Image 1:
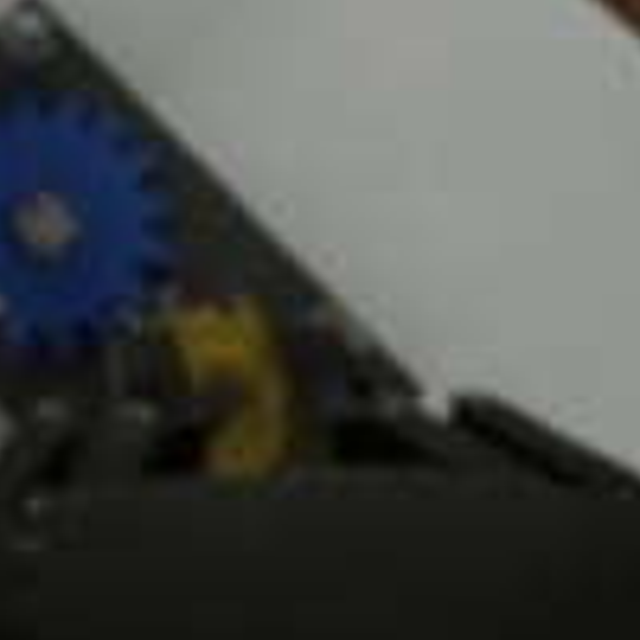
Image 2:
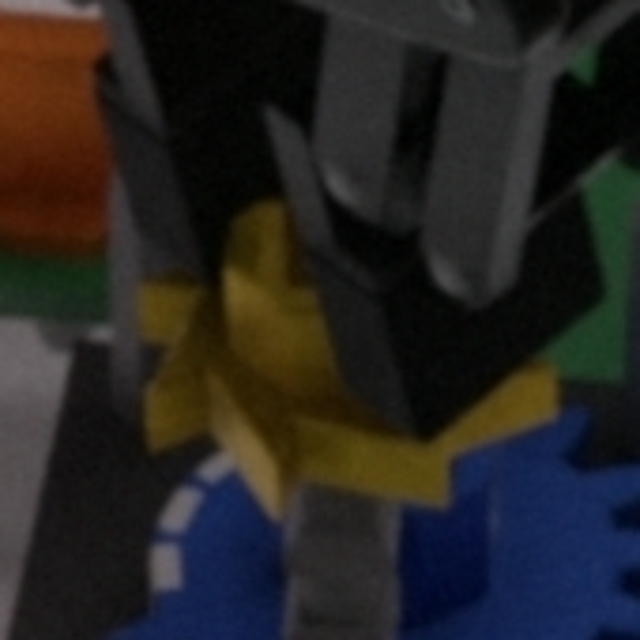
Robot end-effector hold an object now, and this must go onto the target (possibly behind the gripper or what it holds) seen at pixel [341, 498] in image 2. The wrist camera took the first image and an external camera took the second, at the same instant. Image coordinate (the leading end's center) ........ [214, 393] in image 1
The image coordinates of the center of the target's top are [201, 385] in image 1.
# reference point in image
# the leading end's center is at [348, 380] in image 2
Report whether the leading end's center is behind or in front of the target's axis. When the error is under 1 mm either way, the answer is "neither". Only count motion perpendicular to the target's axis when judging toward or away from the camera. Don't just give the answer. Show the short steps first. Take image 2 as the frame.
Leading end at [348, 380], target at [341, 498]
Gap along the axis ≈ 11.4 mm
Pushed straight on, it lands at [346, 497]
Its miss has a component of 1.2 px away from the viewer
Scale that way ≈ 9.05 px/mm
Offset = 1.2 / 9.05 = 0.1 mm
Answer: neither

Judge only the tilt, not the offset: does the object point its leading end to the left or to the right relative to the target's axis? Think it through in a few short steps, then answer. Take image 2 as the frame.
Leading end at [348, 380]
10 mm back along its center line: [342, 277]
If it were straight, that would be at [349, 274]
The difference has a component of 6.7 px to the left
At about 14.02 px/mm, that's 6.7 / 14.02 = 0.5 mm
Its back end leans asin(0.5 / 10) = 3° that way, so its leading end points to the right
Answer: right
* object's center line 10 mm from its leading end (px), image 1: [225, 408]
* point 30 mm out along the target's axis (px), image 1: [235, 417]
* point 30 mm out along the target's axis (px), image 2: [344, 182]
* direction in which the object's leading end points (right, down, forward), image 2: [-0.03, 0.77, 0.64]
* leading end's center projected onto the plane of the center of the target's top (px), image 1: [202, 382]
